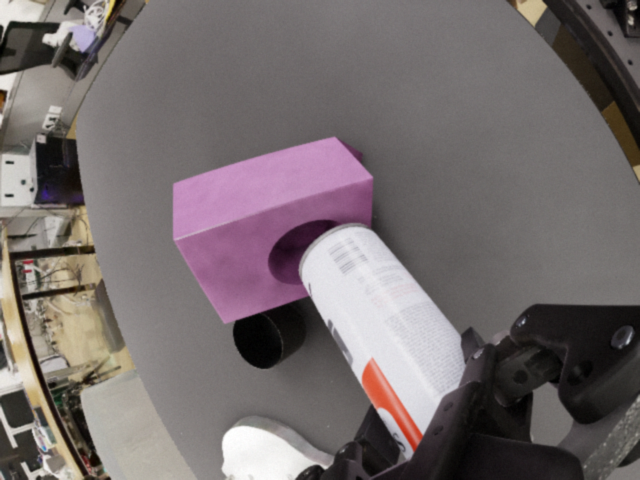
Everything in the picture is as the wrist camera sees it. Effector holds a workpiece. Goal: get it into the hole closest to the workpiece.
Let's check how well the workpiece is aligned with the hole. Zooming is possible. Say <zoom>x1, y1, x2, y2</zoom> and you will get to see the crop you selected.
<zoom>180, 170, 490, 480</zoom>
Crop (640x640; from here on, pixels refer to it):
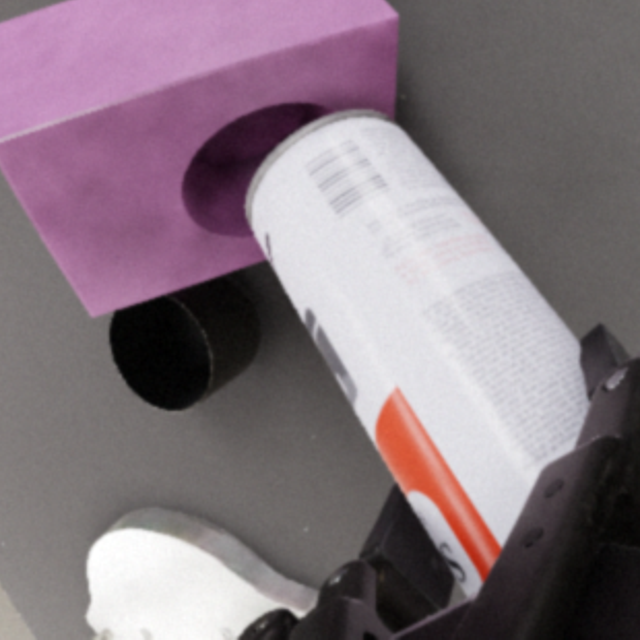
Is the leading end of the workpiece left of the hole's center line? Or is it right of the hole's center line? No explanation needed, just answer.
right
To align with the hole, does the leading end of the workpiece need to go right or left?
left
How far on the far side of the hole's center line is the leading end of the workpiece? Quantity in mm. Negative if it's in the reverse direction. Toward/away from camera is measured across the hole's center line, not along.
6.1
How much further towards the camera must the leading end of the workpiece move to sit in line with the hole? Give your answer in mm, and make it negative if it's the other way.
6.1
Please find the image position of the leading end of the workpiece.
(326, 179)
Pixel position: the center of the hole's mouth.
(271, 175)
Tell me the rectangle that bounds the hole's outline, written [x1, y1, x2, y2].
[181, 102, 356, 236]
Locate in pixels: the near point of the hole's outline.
(238, 117)
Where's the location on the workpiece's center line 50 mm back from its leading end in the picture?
(418, 311)
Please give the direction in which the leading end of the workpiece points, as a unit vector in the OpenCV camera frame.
[-0.42, -0.63, 0.65]
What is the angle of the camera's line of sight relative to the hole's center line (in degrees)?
50°
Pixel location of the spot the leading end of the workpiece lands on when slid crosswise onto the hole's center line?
(278, 190)
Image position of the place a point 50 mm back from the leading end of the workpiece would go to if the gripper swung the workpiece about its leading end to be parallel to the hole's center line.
(404, 318)
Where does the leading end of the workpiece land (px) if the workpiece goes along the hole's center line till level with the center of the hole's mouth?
(318, 165)
